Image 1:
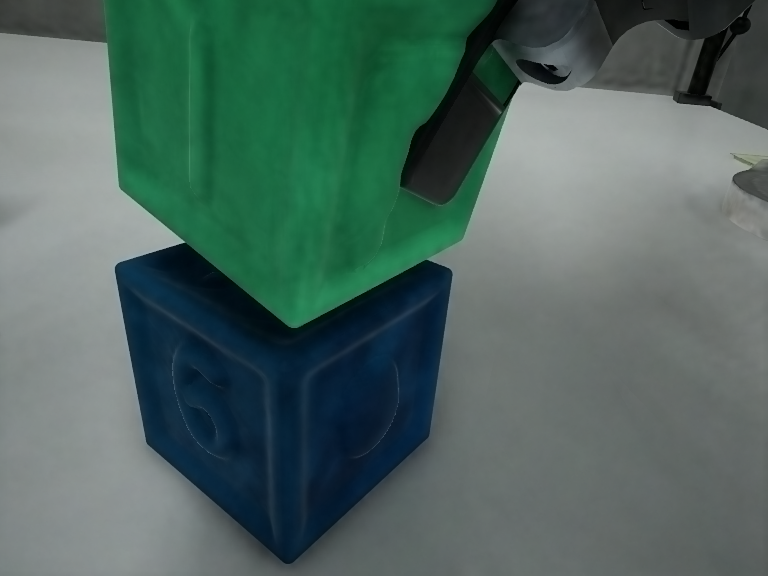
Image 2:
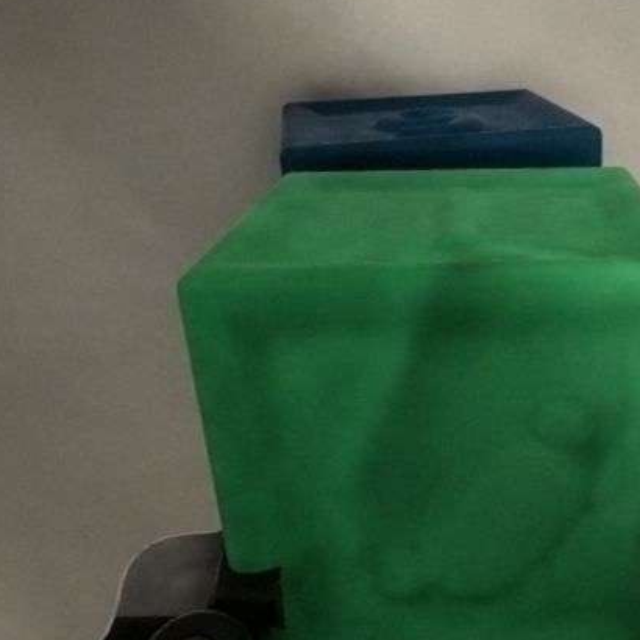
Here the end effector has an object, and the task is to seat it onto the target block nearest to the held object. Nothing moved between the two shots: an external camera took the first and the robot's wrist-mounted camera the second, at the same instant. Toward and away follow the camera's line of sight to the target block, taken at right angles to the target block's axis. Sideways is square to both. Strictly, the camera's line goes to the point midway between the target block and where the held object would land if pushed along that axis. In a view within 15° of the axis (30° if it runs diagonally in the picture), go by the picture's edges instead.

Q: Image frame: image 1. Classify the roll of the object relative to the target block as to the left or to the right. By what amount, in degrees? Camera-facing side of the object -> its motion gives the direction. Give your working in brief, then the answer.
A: Across its leading end, its midline runs from (223, 165) to (393, 281)
Matched to the target block, that would run from (222, 165) to (394, 280)
So it's rolled about 1° to the left
Answer: Left, 1°

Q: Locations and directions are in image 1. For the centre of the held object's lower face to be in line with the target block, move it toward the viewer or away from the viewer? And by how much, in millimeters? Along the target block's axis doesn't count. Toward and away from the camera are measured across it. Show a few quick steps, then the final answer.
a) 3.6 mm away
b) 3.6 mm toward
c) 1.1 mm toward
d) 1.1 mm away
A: Image 1: leading end at (300, 217), target block at (290, 265)
Image 2: leading end at (467, 326), target block at (459, 290)
Let g be the gap along the axis, d the offset away from image 1's camera, and s the offset to the right in image 1
s ≈ 2.1 mm
In image 1 it looks 10.4 mm out along the axis: 0.9 g + 0.44 d = 10.4
In image 2 it looks 5.9 mm out along the axis: 0.38 g + 0.84 d + 0.39 s = 5.9
Solving: g = 11.0 mm, d = 1.1 mm
Answer: c

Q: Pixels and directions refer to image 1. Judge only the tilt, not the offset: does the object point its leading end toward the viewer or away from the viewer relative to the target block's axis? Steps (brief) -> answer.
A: If it were straight, the object would be seen about 69° from end-on
It's seen about 60° from end-on
Its back end leans 69 - 60 = 9° toward the viewer, so its leading end points away from the viewer
Answer: Away
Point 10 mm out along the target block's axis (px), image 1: (290, 224)
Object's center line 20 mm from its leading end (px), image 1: (313, 132)
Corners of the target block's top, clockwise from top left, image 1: (110, 262), (294, 205), (456, 267), (284, 367)
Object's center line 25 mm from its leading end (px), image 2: (463, 390)
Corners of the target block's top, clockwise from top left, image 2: (276, 148), (604, 126), (603, 402), (321, 445)
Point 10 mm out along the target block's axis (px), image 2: (469, 310)
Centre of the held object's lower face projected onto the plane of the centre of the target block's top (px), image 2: (456, 303)
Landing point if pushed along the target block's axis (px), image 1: (300, 262)

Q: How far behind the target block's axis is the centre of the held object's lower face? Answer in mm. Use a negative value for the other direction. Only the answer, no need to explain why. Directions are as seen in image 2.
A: 2.0

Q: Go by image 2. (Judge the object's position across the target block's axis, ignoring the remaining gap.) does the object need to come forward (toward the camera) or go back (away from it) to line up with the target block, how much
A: forward, 2.0 mm
